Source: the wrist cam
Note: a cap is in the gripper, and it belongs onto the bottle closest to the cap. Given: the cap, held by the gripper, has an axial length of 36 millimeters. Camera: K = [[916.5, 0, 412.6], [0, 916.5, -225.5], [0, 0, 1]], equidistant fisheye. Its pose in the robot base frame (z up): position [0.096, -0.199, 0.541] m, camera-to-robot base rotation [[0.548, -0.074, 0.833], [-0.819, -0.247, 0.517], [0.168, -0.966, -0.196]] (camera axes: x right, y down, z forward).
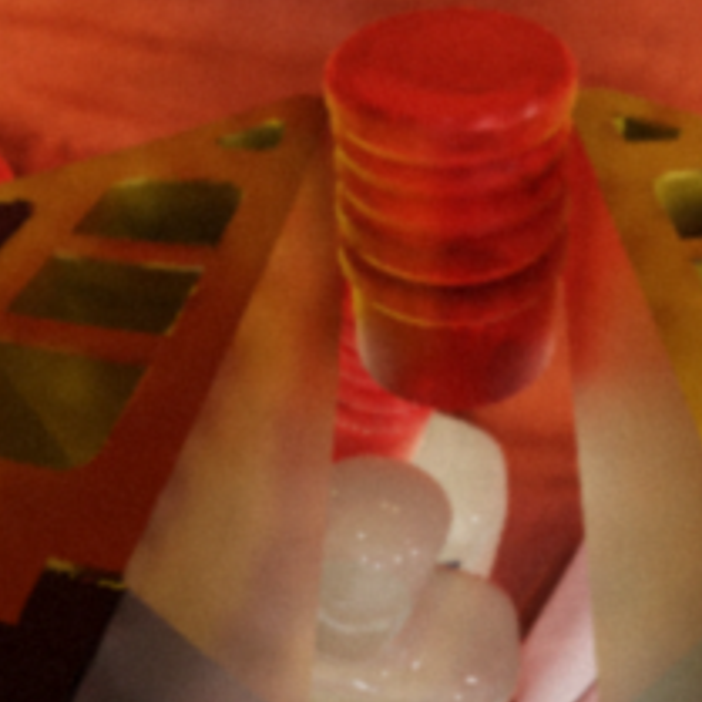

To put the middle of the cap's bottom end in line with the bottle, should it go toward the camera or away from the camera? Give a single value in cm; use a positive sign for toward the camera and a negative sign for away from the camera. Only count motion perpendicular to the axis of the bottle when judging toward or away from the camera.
0.3
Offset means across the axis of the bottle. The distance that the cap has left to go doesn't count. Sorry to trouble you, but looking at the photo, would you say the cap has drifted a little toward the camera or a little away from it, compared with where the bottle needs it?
away
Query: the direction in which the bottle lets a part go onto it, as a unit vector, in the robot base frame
[0.00, 0.00, -1.00]
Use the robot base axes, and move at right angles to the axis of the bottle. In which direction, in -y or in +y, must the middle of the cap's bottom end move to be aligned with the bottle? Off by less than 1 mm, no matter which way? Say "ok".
+y
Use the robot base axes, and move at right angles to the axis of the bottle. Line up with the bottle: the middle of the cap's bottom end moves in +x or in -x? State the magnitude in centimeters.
-x, 0.4 cm
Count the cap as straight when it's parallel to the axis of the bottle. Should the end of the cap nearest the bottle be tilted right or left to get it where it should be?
left
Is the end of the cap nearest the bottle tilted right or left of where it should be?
right
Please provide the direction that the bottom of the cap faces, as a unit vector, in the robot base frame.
[0.10, -0.18, -0.98]
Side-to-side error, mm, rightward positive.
3 mm
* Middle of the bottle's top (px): [379, 509]
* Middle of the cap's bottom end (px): [456, 343]
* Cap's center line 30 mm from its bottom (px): [451, 117]
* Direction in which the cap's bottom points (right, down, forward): [0.04, 0.98, 0.18]
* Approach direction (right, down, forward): [-0.17, 0.97, 0.20]
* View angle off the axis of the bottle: 33°
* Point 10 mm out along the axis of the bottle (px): [392, 468]
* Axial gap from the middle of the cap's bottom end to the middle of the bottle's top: 3.2 cm
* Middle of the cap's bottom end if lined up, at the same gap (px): [424, 356]
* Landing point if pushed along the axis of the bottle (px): [407, 496]
